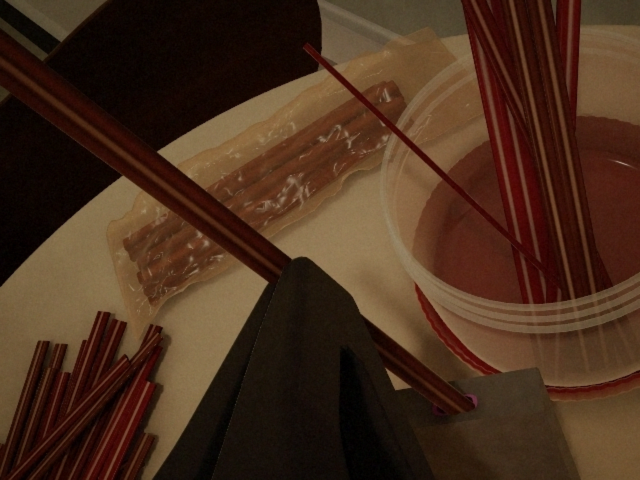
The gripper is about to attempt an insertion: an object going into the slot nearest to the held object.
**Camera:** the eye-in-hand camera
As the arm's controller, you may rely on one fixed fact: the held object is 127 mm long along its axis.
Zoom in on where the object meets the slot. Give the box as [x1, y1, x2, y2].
[360, 280, 530, 450]
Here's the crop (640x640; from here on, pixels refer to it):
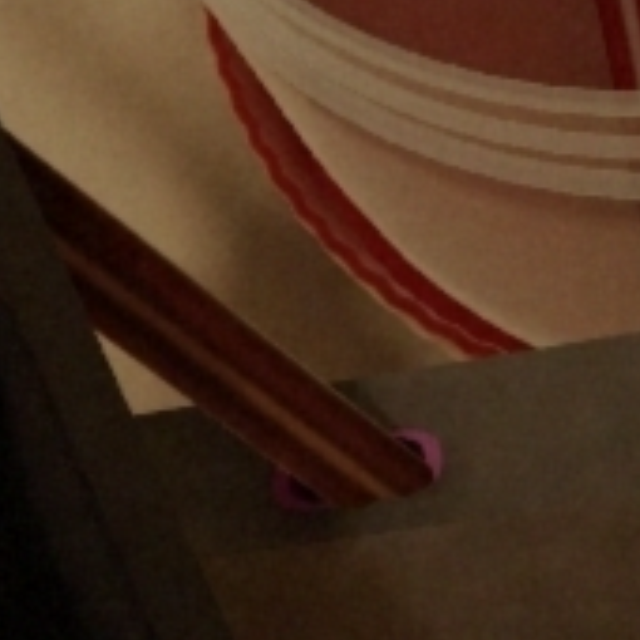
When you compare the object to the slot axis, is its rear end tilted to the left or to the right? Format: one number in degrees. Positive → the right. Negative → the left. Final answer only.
-14
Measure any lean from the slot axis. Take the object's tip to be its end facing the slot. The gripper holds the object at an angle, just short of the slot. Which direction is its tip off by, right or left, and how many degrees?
Right, 14 degrees
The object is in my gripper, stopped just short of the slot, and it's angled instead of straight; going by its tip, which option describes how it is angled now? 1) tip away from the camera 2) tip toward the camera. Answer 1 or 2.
1
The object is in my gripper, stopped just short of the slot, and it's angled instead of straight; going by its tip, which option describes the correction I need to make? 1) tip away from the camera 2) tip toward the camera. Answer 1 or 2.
2
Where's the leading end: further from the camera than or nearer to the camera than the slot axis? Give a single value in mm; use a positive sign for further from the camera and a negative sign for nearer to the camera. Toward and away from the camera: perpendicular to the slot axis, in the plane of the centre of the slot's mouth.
-2.6
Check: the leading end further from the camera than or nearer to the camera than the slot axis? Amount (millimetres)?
nearer, 2.6 mm
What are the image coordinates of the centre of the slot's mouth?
(355, 470)
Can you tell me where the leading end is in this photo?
(382, 486)
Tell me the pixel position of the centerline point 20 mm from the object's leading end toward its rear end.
(200, 347)
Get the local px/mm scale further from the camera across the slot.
14.9
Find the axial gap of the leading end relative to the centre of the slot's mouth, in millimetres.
1.2 mm
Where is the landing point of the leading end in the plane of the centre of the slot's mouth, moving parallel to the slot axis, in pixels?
(388, 498)
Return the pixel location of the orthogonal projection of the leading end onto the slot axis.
(349, 458)
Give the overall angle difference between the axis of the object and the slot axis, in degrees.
15 degrees
